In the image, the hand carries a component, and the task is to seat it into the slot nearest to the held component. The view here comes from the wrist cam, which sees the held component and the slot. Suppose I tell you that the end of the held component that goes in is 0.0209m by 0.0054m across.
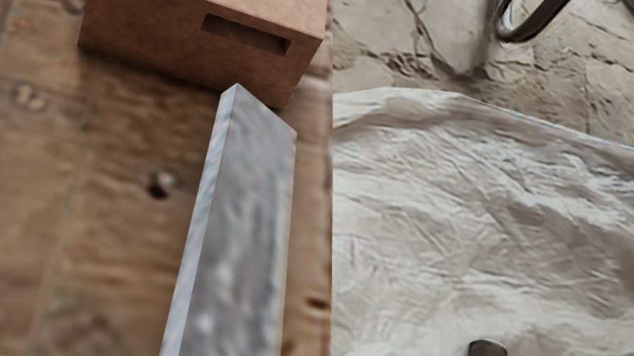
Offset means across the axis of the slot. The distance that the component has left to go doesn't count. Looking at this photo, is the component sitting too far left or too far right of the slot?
It's sitting too far right.

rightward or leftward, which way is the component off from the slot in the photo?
rightward

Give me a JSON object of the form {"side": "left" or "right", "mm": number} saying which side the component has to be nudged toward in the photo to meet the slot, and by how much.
{"side": "left", "mm": 6.2}

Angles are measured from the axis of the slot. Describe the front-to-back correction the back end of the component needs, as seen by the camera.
Leaning away from the camera

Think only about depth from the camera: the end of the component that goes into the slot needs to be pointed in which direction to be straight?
Toward the camera

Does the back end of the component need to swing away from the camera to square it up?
Yes

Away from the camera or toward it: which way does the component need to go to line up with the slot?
toward

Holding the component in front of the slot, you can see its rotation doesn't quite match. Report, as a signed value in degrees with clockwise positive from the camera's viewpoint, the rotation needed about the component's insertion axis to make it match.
-27.2 degrees

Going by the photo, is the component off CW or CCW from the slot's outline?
It's off 27.2° CW.

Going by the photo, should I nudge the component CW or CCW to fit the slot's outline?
Nudge it 27.2° CCW.
